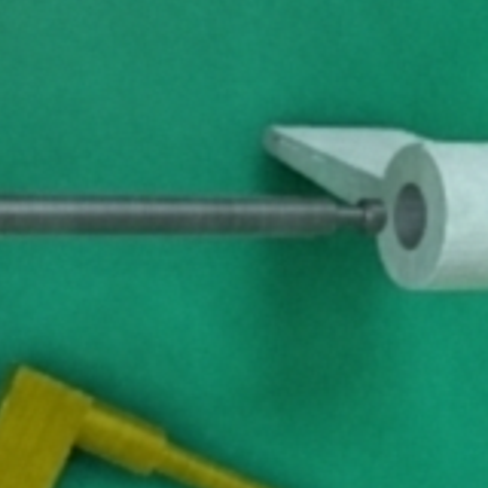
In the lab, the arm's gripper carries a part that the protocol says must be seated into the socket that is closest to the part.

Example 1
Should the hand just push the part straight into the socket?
No. Tilt the part's rear end 5 degrees further from the camera, pivoting on its leading end. Then push it straight in.
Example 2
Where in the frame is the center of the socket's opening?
(409, 216)
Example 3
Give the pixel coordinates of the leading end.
(380, 216)
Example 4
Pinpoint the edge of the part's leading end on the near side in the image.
(391, 216)
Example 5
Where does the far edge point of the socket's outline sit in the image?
(393, 216)
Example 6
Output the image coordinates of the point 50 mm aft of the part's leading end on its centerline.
(93, 215)
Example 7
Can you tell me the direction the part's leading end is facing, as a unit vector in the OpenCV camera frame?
[0.89, -0.05, 0.45]
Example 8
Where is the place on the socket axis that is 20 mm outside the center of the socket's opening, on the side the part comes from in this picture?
(300, 216)
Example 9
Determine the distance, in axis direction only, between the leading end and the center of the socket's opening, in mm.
6 mm
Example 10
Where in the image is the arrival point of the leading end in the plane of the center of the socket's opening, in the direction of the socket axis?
(414, 216)
